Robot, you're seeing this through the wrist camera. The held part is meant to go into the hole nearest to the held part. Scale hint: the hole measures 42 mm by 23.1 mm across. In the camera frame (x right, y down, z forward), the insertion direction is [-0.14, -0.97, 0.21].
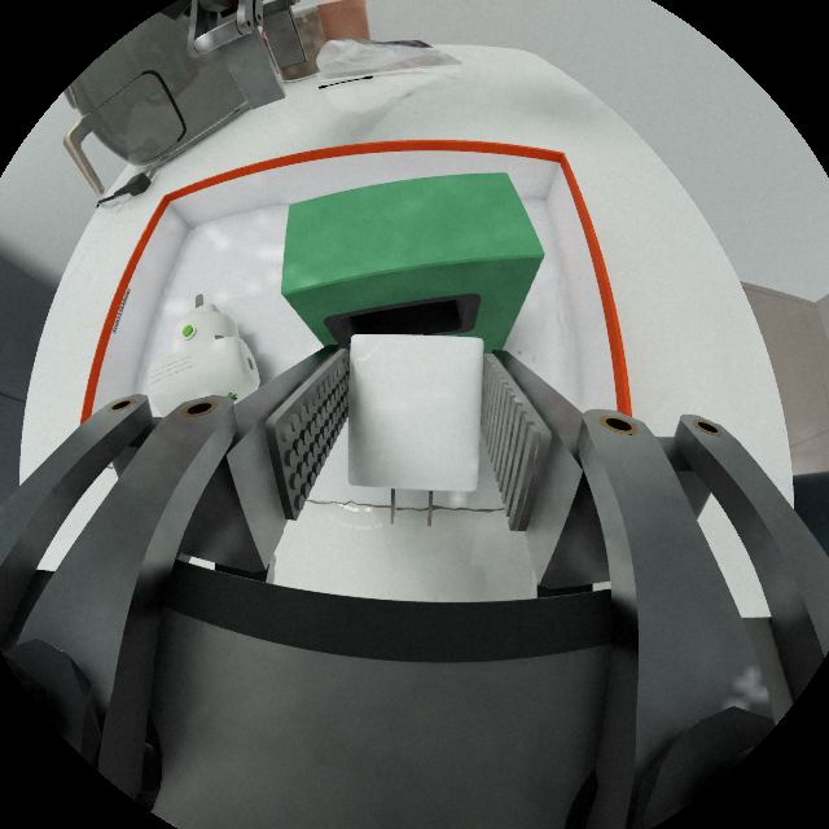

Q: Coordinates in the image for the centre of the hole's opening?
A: (404, 323)
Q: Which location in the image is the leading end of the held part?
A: (418, 340)
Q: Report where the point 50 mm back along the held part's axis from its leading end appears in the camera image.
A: (412, 488)
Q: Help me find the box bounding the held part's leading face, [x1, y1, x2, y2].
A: [349, 333, 485, 347]
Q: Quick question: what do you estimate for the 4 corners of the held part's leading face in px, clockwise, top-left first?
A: (349, 333), (485, 337), (475, 347), (363, 344)
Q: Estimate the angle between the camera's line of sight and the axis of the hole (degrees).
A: 62°
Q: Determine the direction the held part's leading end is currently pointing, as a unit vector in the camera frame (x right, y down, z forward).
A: [0.04, -1.00, -0.06]
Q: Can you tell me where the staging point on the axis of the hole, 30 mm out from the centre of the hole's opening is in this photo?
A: (416, 406)
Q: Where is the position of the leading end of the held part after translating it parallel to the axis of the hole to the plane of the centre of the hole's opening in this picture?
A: (414, 317)
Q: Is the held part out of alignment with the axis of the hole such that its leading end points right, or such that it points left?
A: right
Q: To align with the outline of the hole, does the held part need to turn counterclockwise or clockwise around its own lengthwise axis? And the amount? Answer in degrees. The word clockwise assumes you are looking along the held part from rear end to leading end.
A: 0°
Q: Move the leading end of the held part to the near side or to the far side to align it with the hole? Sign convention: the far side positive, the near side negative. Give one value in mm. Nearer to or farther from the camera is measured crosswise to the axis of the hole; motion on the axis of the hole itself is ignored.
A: 3
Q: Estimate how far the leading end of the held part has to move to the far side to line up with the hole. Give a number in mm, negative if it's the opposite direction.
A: 3
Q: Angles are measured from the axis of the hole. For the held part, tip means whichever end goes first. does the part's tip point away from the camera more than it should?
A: no
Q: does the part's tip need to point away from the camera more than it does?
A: yes
